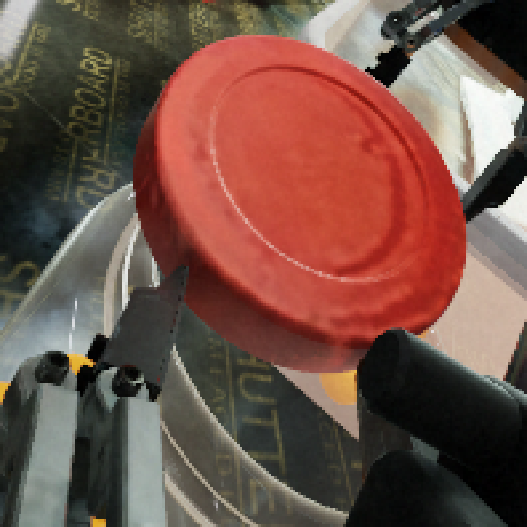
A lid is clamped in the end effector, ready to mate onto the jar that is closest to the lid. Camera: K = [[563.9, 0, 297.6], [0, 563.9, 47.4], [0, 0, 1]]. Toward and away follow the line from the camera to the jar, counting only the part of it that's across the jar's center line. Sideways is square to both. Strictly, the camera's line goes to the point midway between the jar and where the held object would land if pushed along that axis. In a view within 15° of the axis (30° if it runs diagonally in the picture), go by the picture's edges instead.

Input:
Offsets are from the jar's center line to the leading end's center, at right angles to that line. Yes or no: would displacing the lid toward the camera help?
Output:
Yes
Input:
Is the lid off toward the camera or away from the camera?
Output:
away from the camera
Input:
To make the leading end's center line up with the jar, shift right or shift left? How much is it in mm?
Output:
right, 33 mm
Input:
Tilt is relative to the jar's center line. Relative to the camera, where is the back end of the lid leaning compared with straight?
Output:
Toward the camera
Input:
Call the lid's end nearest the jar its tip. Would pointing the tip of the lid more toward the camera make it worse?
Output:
No
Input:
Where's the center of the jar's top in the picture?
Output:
(315, 303)
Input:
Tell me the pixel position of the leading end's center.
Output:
(297, 191)
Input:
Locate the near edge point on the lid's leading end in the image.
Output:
(178, 296)
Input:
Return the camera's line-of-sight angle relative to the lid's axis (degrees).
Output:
43°
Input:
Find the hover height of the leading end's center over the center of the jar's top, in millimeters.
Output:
21 mm
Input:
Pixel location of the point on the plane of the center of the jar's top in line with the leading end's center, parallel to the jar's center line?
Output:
(267, 225)
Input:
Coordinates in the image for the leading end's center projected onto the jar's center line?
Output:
(350, 268)
